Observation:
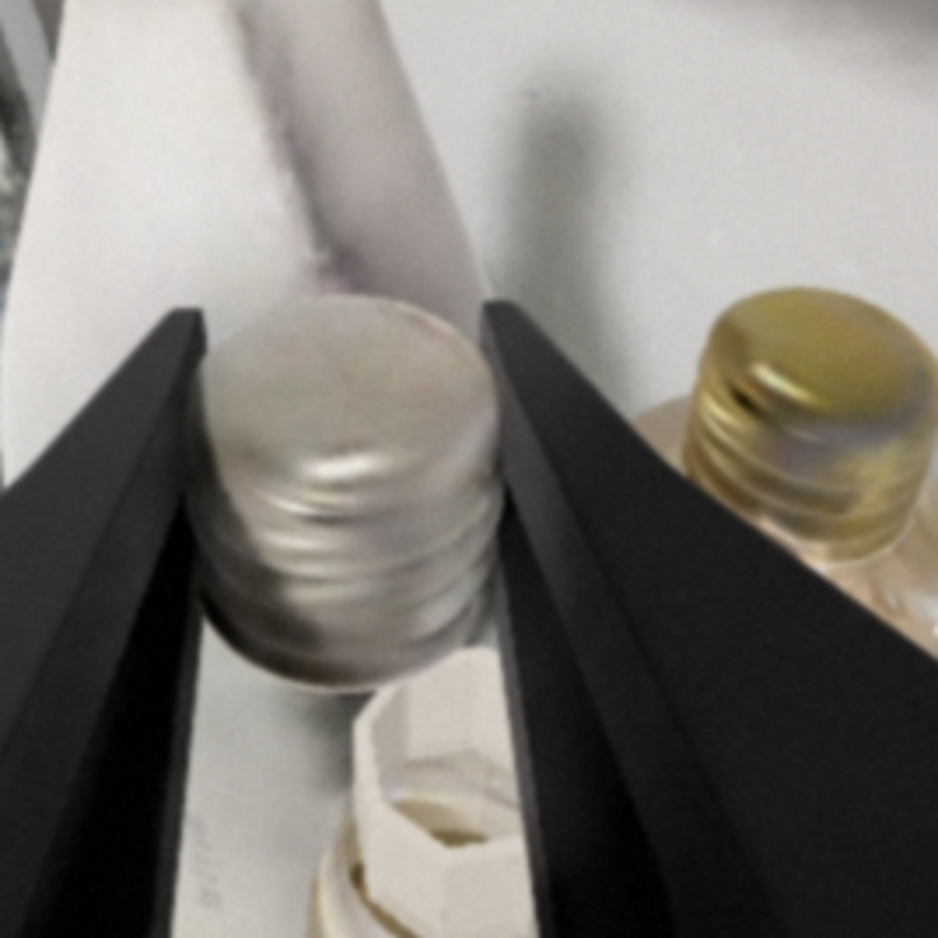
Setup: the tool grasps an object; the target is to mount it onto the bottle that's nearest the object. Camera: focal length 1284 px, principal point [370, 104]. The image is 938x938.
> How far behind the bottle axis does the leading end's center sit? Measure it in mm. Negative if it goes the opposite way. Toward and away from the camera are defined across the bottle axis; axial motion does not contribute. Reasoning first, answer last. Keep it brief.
Leading end at [344, 553], bottle at [465, 748]
Gap along the axis ≈ 18.7 mm
Pushed straight on, it lands at [347, 681]
Its miss has a component of 61.7 px away from the viewer
Scale that way ≈ 10.27 px/mm
Offset = 61.7 / 10.27 = 6.0 mm
So: 6.0

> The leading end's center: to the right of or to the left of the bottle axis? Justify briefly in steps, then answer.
Leading end at [344, 553], bottle at [465, 748]
Gap along the axis ≈ 18.7 mm
Pushed straight on, it lands at [347, 681]
Its miss has a component of 119.2 px to the left
Scale that way ≈ 10.89 px/mm
Offset = 119.2 / 10.89 = 10.9 mm
So: left
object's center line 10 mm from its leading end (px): [345, 472]
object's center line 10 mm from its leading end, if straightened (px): [342, 474]
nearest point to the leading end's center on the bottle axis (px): [473, 619]
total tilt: 2 deg
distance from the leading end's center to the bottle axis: 12.5 mm
